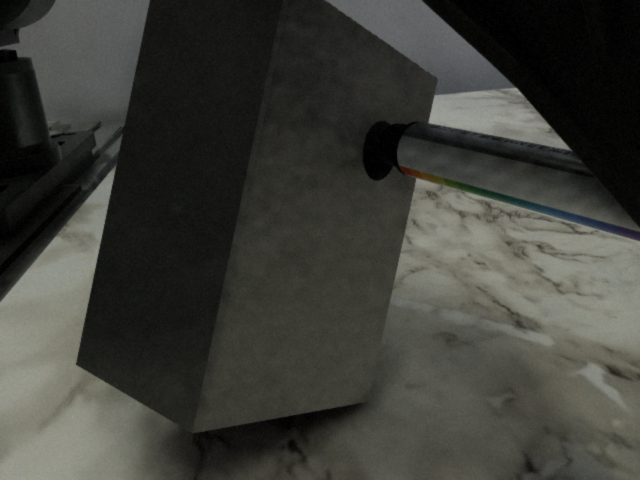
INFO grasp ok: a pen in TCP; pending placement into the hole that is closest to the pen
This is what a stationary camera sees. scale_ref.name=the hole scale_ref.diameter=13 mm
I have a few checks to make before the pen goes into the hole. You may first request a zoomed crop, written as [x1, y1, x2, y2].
[290, 0, 550, 260]
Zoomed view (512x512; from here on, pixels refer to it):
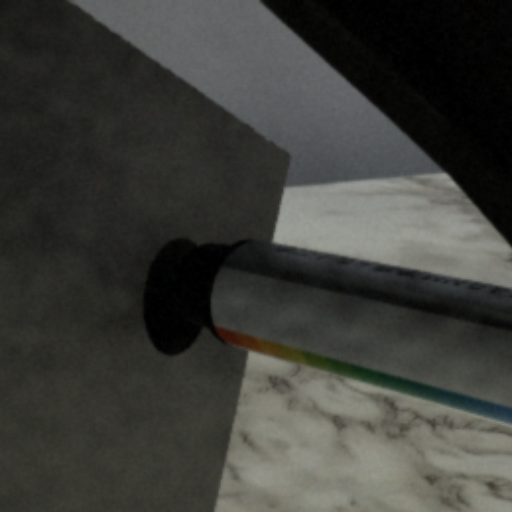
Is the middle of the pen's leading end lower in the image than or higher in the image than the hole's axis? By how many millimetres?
higher, 1.8 mm
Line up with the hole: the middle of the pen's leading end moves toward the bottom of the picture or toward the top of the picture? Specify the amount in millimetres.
down, 1.8 mm
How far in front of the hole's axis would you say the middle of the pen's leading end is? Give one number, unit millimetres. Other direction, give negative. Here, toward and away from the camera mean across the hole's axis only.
0.7
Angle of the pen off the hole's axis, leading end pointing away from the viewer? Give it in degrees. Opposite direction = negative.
15
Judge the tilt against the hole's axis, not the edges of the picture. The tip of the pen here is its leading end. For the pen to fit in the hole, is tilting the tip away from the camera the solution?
No
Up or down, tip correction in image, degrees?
Down 6°
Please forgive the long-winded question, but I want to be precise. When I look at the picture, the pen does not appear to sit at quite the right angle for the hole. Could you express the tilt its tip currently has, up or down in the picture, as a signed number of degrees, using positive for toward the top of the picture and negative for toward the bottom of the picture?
+6°
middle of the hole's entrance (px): (177, 297)
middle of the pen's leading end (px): (202, 283)
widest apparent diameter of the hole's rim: 118 px
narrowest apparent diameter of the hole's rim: 65 px
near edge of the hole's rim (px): (143, 294)
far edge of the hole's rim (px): (209, 300)
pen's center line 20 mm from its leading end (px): (340, 316)
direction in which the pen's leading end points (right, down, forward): [-0.56, -0.28, 0.78]
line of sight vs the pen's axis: 42 degrees
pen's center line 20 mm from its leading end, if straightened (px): (374, 299)
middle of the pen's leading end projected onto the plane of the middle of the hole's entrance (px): (176, 280)
